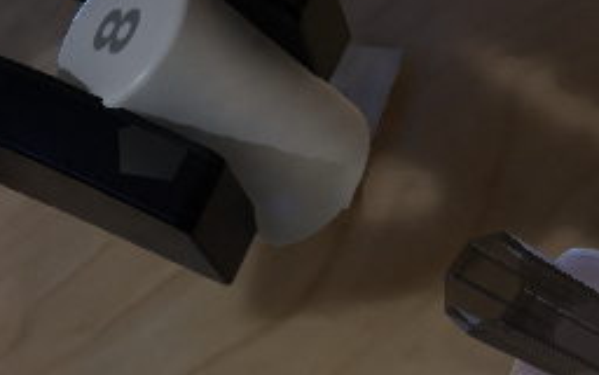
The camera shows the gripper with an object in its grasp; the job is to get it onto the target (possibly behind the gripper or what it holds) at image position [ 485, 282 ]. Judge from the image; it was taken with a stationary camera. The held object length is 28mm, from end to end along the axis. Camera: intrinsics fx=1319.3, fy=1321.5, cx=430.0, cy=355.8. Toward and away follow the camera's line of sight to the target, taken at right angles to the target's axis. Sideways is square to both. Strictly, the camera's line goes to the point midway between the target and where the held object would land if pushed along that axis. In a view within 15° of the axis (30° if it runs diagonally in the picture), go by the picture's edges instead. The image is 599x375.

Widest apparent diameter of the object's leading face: 165 px
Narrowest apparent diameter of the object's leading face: 102 px
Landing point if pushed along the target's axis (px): [466, 261]
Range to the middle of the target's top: 16.2 cm
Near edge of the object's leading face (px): [352, 197]
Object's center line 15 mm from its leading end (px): [209, 99]
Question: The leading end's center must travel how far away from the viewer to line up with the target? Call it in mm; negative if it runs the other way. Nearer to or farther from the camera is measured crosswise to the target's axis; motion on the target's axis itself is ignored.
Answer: -4
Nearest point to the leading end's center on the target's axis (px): [323, 195]
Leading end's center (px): [305, 171]
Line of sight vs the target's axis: 41 degrees
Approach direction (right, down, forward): [0.61, 0.27, 0.74]
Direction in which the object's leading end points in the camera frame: [0.57, 0.38, 0.73]
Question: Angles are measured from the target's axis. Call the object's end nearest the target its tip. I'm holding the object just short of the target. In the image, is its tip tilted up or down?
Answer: Down
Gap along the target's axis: 30 mm
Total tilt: 7 degrees
